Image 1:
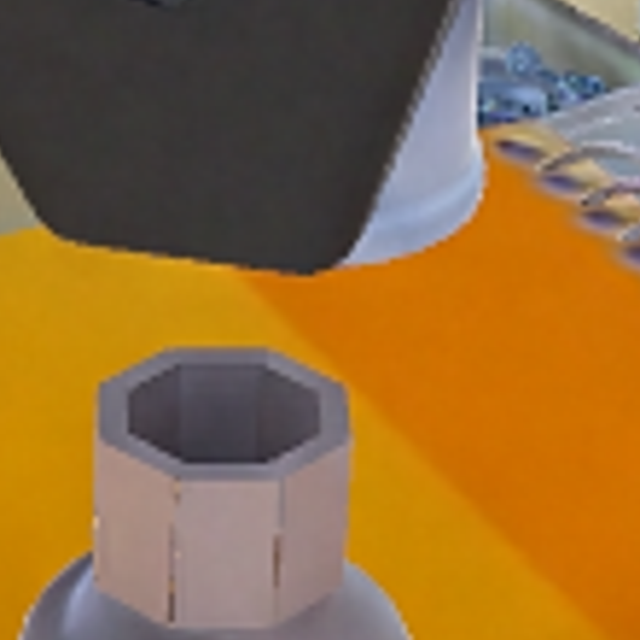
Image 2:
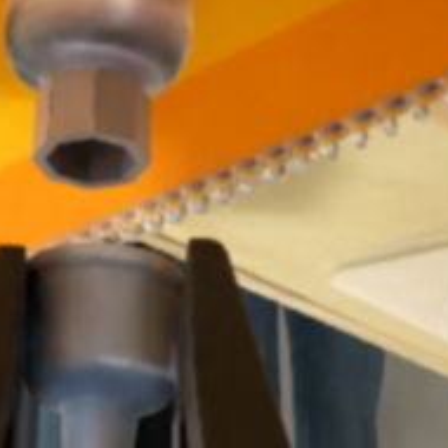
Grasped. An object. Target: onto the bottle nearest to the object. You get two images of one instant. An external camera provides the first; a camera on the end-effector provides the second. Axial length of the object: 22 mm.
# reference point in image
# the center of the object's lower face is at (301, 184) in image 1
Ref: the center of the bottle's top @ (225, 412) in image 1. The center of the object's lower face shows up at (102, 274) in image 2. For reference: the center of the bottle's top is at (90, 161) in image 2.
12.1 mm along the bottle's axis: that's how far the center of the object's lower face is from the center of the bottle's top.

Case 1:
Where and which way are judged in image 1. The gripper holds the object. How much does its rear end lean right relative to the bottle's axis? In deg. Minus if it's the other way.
0
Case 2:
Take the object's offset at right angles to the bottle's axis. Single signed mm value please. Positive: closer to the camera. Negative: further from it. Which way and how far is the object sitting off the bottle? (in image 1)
-0.8
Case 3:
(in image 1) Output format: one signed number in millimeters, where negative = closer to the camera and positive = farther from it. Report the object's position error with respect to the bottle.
0.8
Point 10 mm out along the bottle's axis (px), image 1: (233, 228)
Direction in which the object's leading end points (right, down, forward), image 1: [-0.10, 0.90, 0.43]
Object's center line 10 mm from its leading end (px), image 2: (98, 365)
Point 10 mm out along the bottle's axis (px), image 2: (87, 245)
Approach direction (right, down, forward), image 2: [0.08, -0.85, 0.52]
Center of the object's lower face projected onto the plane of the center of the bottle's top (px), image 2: (105, 174)
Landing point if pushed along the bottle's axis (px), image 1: (289, 406)
